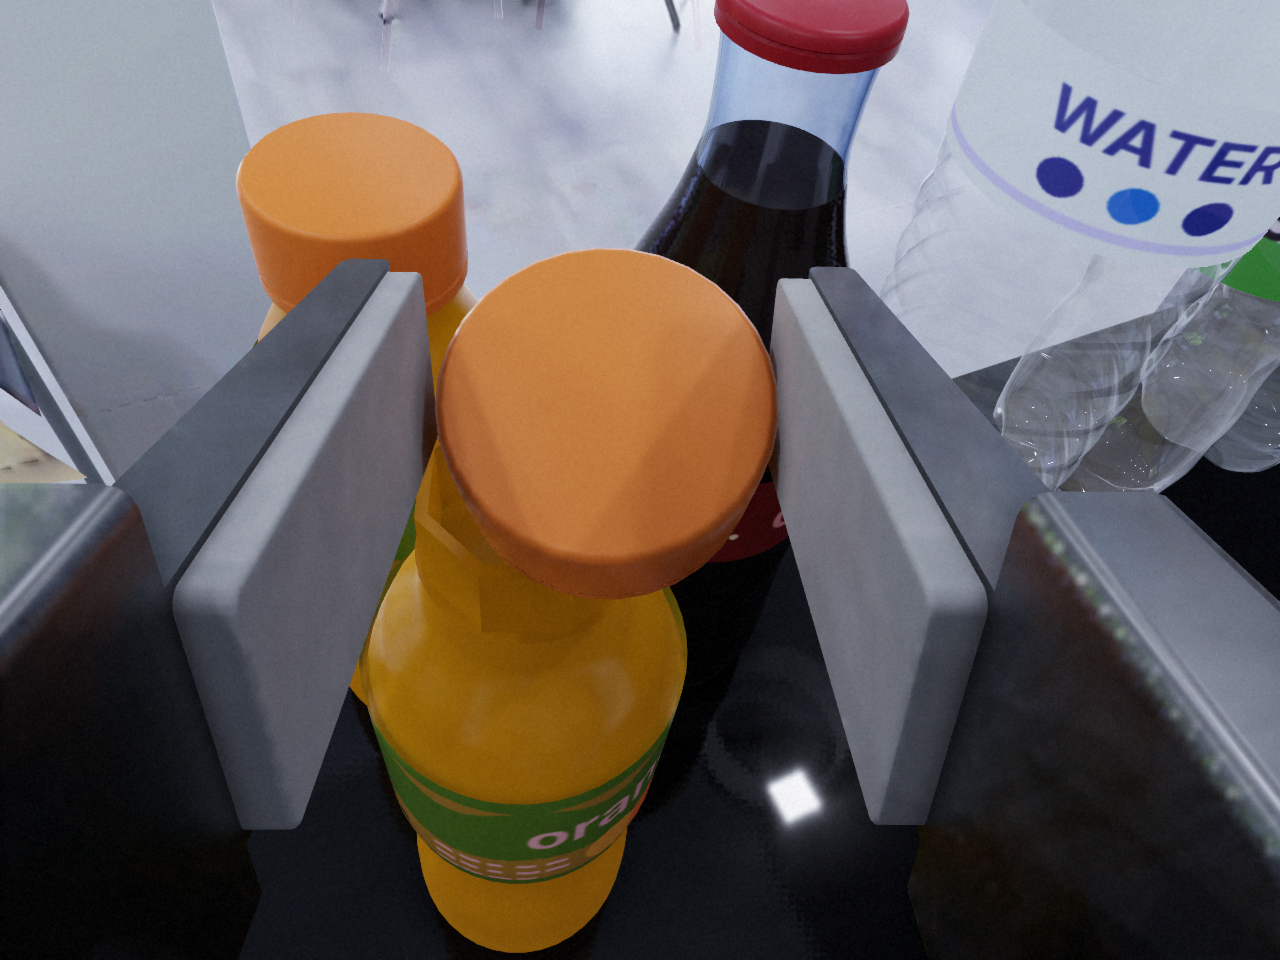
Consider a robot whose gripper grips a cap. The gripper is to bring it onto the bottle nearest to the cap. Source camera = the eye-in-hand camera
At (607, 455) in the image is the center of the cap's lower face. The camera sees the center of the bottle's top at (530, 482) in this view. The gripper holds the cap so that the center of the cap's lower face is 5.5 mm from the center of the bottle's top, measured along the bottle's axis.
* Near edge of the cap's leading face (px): (602, 600)
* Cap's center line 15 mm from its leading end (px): (608, 404)
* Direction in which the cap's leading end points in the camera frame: [-0.04, 0.29, 0.96]
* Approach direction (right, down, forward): [-0.11, 0.61, 0.79]
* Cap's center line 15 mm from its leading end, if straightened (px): (619, 358)
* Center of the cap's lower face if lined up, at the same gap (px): (531, 452)
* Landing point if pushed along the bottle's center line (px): (603, 485)

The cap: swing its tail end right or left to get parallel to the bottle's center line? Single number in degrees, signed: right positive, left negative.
3

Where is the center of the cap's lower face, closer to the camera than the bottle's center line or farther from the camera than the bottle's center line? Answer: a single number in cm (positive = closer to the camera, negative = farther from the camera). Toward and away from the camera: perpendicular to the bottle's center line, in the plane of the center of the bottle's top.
0.0

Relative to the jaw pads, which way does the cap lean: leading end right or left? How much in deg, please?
0°

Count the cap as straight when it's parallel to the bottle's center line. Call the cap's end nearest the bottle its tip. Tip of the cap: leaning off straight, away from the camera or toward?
Away

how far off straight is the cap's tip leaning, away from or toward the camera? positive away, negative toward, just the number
+21°
